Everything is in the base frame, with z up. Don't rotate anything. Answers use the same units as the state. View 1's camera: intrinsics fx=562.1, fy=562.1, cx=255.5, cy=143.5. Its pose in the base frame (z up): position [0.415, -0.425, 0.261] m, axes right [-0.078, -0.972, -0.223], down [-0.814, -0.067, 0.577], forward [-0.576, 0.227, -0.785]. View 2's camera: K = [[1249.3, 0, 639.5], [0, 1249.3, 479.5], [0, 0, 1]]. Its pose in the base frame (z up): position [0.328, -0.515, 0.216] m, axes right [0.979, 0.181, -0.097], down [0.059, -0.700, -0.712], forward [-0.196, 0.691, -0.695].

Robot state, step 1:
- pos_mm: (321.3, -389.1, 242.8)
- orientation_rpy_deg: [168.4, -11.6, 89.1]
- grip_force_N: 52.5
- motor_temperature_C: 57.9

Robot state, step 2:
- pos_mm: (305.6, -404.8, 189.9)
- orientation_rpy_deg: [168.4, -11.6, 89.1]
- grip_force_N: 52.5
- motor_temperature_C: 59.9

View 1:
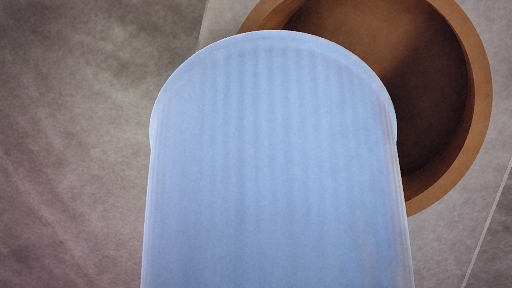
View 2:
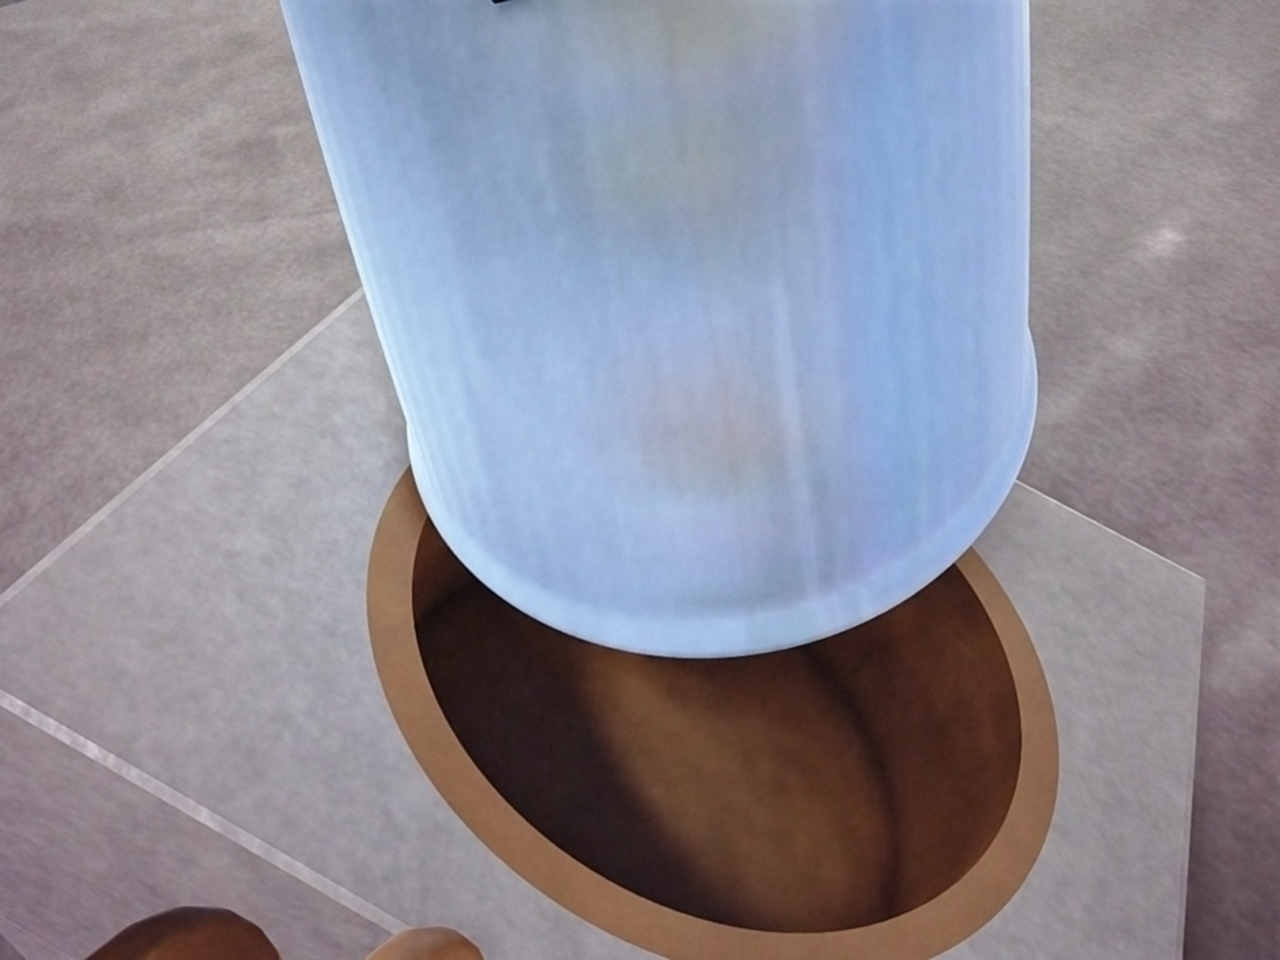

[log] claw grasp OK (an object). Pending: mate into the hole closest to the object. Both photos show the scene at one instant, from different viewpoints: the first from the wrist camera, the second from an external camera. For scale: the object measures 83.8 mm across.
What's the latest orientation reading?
[168.4, -11.6, 89.1]
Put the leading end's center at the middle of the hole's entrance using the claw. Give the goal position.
(310.1, -428.2, 166.8)
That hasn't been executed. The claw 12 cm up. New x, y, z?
(305.6, -404.8, 309.9)
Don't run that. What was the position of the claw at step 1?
(321.3, -389.1, 242.8)
